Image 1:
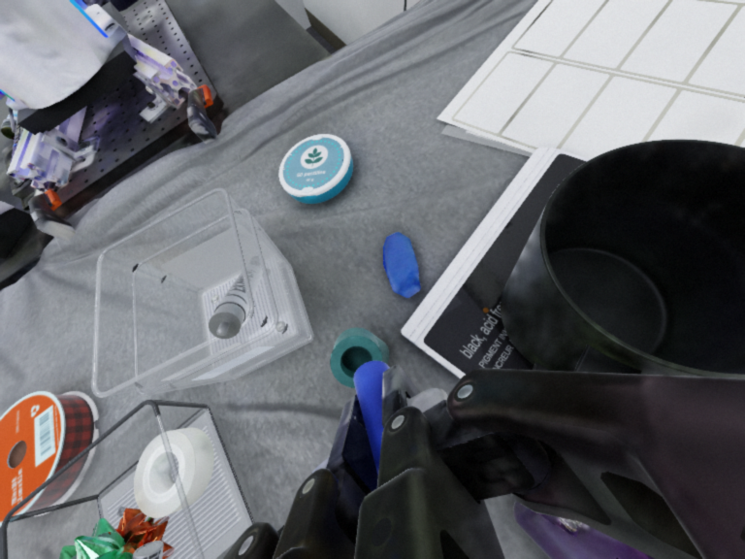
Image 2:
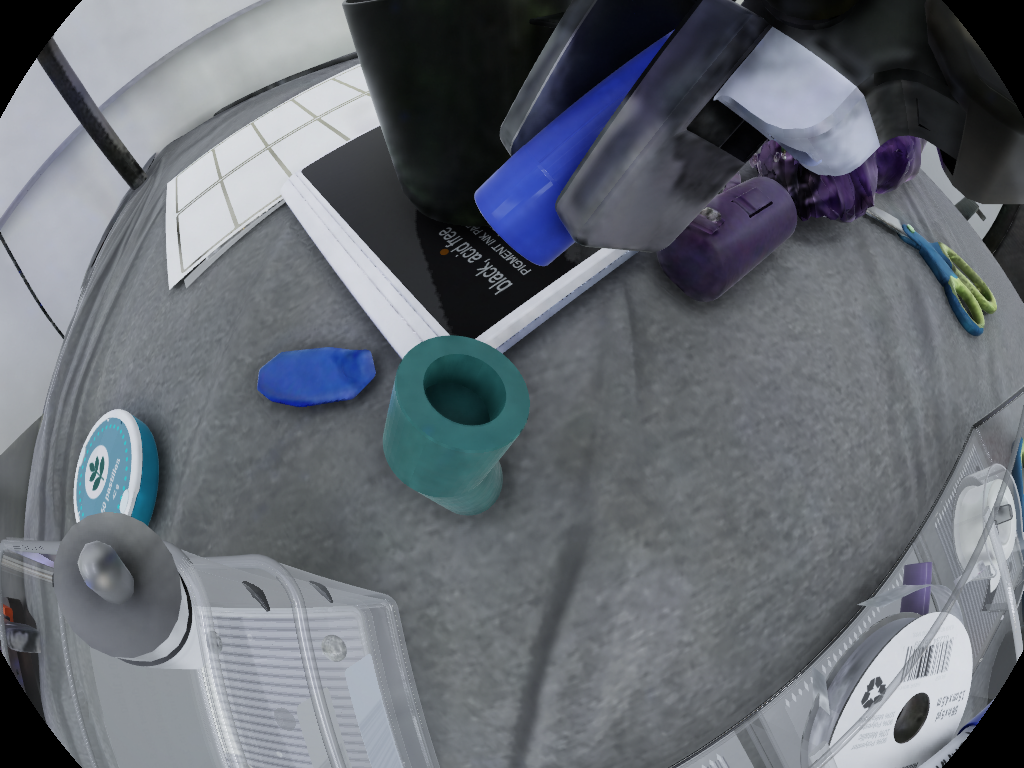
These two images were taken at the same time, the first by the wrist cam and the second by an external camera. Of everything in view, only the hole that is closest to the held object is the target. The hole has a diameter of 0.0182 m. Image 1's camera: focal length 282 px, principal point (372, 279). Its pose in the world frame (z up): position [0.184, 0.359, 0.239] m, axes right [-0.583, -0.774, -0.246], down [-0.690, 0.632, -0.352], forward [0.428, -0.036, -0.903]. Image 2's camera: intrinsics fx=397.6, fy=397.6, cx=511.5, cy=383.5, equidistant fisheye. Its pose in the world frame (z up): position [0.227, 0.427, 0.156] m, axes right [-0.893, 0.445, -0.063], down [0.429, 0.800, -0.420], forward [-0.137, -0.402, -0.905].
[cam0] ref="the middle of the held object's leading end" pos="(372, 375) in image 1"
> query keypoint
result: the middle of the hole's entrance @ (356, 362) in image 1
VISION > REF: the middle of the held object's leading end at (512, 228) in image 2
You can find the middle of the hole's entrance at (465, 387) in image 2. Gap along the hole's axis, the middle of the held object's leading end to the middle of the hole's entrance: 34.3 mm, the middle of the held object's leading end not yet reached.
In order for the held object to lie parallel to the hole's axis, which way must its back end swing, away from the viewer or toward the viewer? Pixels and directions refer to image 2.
Toward
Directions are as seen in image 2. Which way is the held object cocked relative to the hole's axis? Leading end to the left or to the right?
Left
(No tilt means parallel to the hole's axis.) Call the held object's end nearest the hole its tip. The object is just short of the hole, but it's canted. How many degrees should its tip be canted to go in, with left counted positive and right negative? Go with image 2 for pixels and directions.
-21°
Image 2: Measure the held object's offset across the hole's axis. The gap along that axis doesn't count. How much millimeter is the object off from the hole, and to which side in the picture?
4.6 mm to the left
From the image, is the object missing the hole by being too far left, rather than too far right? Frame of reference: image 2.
Yes
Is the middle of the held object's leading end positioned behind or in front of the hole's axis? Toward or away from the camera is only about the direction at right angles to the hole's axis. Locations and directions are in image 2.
Behind
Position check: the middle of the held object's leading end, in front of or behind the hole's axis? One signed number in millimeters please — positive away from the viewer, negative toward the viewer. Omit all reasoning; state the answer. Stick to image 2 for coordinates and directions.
+6.8
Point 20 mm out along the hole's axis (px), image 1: (356, 374)
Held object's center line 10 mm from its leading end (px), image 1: (377, 392)
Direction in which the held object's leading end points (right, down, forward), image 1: [-0.22, -0.38, 0.90]
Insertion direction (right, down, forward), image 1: [-0.05, -0.01, 1.00]
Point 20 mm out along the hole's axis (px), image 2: (497, 322)
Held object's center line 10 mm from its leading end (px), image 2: (556, 187)
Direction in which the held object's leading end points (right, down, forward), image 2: [-0.70, 0.51, 0.50]
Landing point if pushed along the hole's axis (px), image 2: (456, 356)
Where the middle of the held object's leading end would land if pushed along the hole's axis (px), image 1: (369, 354)
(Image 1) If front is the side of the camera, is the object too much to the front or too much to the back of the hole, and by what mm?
Too much to the front, 3.7 mm.
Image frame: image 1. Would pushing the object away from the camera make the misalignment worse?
No
